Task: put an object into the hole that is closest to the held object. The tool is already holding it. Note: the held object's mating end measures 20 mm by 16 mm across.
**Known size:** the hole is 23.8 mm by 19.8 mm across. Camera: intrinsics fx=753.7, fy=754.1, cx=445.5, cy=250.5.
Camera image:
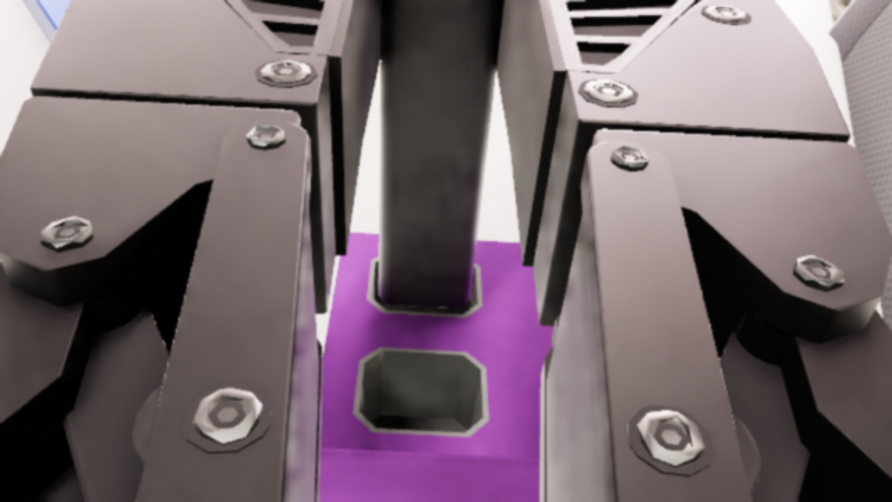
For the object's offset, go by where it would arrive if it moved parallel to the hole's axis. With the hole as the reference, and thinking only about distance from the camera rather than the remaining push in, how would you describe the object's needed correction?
Further from the camera
